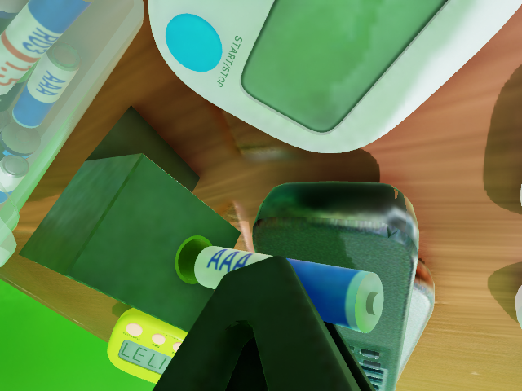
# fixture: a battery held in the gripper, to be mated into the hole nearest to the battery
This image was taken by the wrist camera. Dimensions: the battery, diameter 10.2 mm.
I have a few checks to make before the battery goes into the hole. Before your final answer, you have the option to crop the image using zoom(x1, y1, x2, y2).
zoom(110, 141, 360, 391)
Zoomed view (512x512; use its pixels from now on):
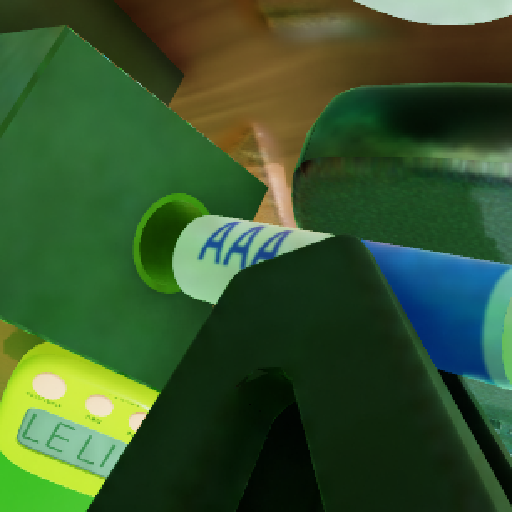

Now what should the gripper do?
Shift the battery 0.8 mm up in the image and 2.6 mm farther from the camera. Then slide it straight in.
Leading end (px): [204, 255]
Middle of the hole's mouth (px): [175, 243]
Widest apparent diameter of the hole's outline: 87 px
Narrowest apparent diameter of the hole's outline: 68 px
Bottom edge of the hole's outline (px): [164, 285]
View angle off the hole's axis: 37 deg
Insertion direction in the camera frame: [-0.72, -0.01, 0.69]
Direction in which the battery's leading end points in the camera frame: [-0.73, -0.01, 0.69]
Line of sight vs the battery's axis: 40 deg
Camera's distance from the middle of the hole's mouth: 10.6 cm
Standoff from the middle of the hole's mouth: 9.7 mm
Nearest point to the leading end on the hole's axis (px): [221, 253]
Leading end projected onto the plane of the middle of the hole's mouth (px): [158, 245]
